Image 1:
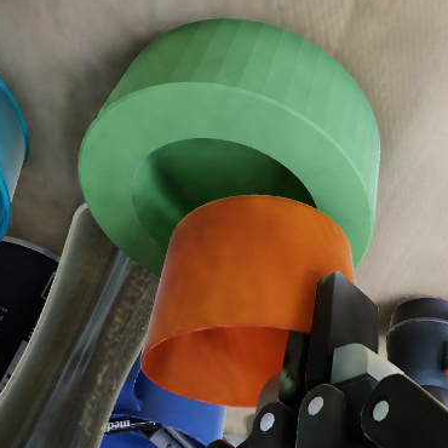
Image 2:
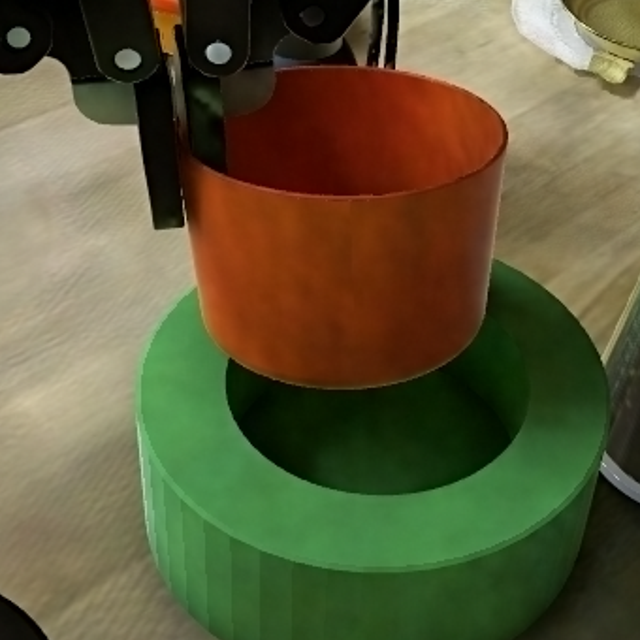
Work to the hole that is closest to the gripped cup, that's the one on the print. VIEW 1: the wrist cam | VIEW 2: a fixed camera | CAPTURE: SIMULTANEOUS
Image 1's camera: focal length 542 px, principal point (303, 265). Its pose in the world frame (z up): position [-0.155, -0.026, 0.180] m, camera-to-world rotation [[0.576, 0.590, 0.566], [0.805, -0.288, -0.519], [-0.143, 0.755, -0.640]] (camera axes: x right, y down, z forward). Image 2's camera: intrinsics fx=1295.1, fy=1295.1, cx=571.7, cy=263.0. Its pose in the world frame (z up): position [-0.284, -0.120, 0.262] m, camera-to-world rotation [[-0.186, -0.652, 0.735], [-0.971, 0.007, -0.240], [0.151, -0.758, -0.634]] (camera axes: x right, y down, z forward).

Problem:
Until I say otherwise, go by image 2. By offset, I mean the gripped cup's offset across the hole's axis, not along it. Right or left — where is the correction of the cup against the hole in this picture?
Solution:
Right

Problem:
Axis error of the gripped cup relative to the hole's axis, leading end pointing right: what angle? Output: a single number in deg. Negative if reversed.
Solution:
+3

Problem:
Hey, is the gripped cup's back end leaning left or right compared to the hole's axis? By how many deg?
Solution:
3 deg left

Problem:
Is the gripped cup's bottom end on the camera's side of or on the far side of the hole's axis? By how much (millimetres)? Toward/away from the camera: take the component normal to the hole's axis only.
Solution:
13.1 mm to the far side

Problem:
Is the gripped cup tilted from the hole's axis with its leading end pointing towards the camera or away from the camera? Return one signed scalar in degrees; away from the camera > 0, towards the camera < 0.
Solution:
-11

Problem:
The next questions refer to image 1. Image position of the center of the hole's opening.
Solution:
(225, 217)

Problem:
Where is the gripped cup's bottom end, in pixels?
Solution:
(261, 244)

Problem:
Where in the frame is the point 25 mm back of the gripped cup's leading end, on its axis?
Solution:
(258, 304)

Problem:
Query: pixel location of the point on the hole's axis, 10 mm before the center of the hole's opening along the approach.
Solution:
(218, 236)

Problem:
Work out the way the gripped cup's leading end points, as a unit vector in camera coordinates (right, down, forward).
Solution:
[0.01, -0.85, 0.53]

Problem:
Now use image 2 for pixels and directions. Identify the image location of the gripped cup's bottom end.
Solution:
(346, 319)

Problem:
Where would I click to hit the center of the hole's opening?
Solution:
(381, 377)

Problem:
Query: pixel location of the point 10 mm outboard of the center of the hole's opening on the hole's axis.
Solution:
(383, 347)

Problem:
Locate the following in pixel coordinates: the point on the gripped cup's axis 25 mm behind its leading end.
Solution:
(345, 227)

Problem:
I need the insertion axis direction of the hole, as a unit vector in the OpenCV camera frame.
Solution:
[-0.15, 0.76, 0.63]

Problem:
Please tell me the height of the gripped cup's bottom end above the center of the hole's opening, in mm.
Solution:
5.6

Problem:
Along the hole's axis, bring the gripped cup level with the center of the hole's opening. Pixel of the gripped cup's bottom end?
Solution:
(345, 336)

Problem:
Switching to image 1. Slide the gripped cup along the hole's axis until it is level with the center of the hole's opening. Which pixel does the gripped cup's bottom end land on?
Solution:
(264, 234)
